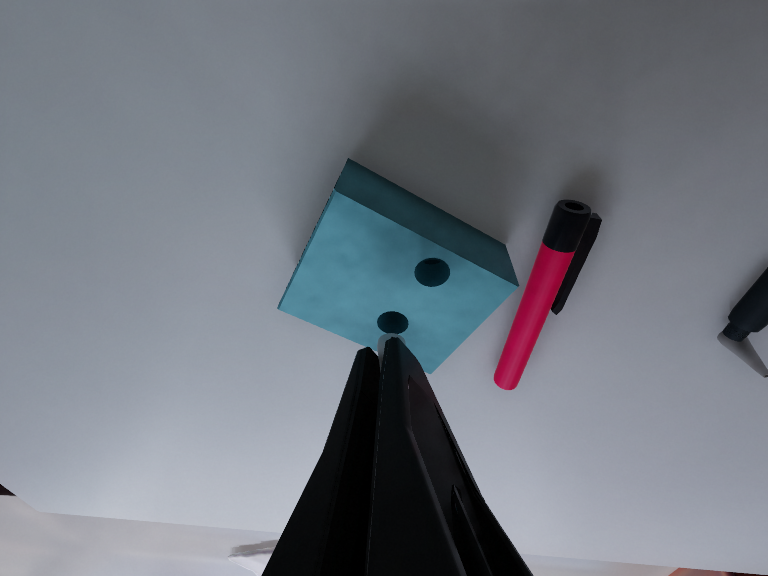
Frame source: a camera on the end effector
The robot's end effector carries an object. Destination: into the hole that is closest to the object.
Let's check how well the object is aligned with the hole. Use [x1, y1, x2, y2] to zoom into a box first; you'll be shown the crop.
[340, 260, 440, 360]
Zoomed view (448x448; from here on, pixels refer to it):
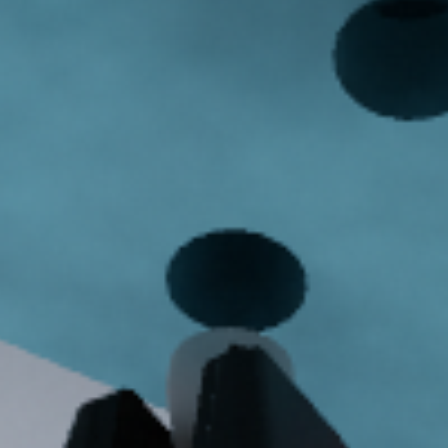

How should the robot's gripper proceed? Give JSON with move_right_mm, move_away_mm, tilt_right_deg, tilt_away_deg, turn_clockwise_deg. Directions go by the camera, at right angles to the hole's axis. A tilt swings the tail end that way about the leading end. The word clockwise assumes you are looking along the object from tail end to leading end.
{"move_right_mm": -0.2, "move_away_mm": 4.9, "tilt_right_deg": -1, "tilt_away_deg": -1, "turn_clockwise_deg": 0}

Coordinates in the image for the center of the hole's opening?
[236, 283]

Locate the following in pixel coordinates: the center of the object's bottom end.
[231, 371]

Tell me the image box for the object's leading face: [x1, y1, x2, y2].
[168, 327, 294, 412]

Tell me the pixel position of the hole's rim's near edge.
[240, 229]

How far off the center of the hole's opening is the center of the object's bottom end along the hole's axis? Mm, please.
13.1 mm

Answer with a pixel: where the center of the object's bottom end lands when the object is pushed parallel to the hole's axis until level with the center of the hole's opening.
[243, 230]
